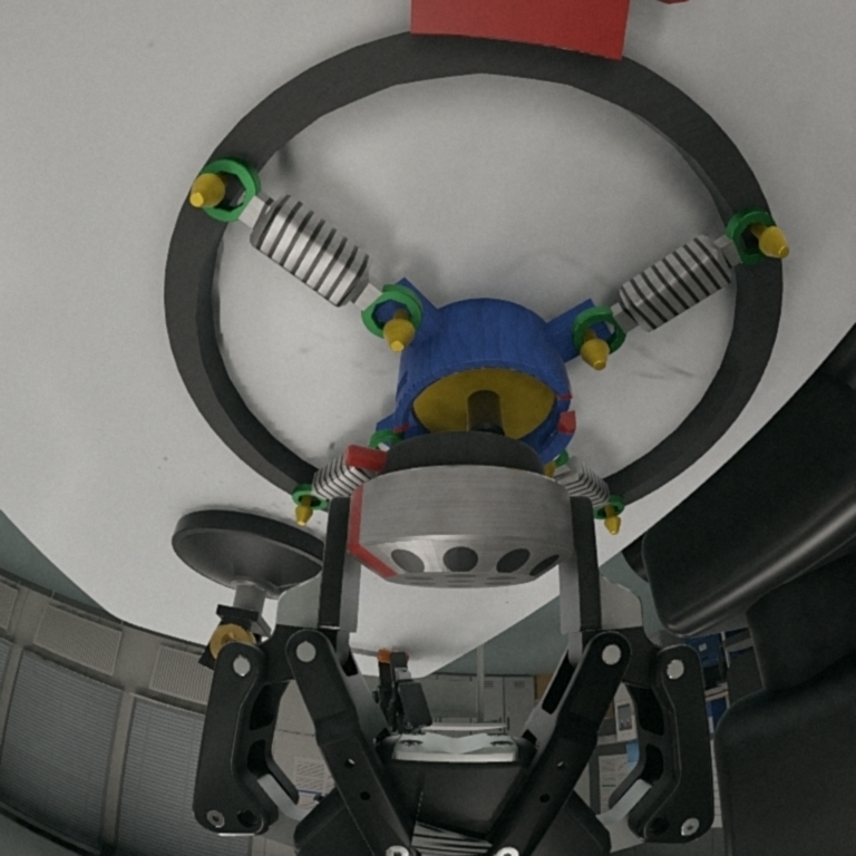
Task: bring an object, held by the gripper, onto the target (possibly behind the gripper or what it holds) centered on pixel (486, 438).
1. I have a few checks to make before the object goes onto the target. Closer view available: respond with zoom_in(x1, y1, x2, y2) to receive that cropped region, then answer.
zoom_in(260, 350, 580, 670)
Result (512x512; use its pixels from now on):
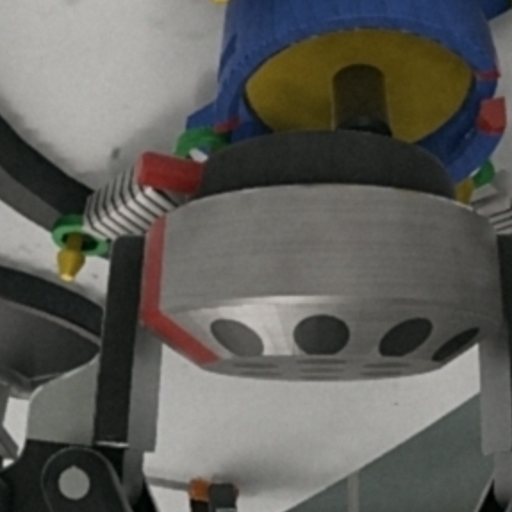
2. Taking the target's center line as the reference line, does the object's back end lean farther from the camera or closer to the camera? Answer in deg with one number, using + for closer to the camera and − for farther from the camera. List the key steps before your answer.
If it were straight, the object would be seen about 54° from end-on
It's seen about 69° from end-on
Its back end leans 69 - 54 = 15° farther from the camera, so its leading end points closer to the camera
Answer: -15
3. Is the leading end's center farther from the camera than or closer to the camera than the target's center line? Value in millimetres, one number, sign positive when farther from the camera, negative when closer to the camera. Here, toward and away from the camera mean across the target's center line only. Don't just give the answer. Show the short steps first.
Leading end at (321,182), target at (363,141)
Gap along the axis ≈ 11.2 mm
Pushed straight on, it lands at (320,136)
Its miss has a component of 6.7 px closer to the camera
Scale that way ≈ 3.23 px/mm
Offset = 6.7 / 3.23 = 2.1 mm
Answer: -2.1
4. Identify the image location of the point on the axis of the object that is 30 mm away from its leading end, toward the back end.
(321,341)
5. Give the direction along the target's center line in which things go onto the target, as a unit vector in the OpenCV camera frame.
[0.03, -0.75, 0.66]
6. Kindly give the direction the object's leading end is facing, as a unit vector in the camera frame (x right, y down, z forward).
[0.02, -0.90, 0.44]
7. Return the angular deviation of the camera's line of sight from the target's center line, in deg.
51 deg
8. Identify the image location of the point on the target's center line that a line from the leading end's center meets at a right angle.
(366,187)
